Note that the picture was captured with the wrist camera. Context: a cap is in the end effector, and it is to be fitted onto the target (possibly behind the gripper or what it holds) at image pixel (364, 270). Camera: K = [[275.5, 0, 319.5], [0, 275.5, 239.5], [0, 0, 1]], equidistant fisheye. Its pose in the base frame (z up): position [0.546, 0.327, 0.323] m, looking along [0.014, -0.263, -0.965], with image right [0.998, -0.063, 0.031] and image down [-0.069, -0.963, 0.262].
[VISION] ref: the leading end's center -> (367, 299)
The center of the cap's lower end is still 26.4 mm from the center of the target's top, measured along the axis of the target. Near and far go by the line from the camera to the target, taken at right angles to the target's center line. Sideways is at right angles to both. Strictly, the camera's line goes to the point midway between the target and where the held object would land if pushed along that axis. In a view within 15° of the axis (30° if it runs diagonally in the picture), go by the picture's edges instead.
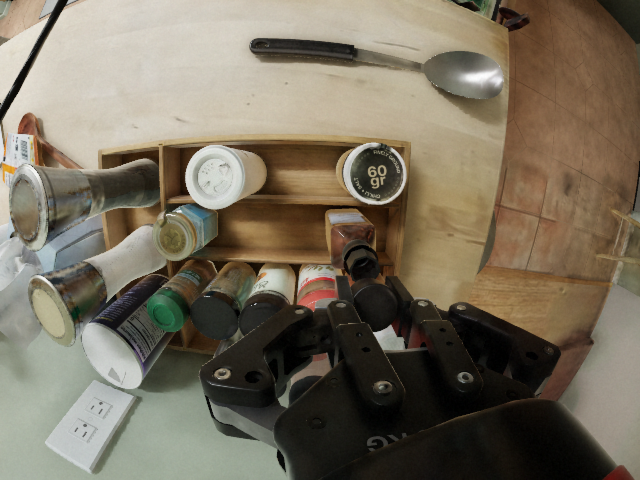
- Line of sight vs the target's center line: 24 degrees
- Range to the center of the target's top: 18.5 cm
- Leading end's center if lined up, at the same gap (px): (373, 287)
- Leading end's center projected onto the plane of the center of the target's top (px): (360, 281)
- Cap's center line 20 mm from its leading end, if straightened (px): (374, 316)

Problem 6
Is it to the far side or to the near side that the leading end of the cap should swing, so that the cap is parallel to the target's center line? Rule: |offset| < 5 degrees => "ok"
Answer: Near side

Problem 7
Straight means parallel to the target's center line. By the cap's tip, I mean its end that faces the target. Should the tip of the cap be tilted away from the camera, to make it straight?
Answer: No

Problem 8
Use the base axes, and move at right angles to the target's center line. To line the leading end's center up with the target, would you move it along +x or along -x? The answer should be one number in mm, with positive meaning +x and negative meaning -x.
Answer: +3.3

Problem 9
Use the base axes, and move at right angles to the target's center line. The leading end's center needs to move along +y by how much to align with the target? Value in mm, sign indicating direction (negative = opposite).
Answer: +7.6

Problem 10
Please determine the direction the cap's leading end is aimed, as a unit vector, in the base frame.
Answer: [-0.01, -0.22, -0.98]

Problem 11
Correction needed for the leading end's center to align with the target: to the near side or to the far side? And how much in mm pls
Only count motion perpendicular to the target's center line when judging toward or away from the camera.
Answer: Near side, 5.8 mm

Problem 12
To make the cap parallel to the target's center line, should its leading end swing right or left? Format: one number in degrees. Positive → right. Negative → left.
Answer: +5

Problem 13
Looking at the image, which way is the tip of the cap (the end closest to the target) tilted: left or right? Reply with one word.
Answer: left

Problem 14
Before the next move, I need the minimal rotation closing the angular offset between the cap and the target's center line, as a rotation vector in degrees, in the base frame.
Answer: [13, -1, 0]

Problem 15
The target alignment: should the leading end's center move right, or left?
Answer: Right

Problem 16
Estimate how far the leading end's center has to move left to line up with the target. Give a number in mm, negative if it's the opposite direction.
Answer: -5.9
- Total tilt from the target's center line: 13 degrees
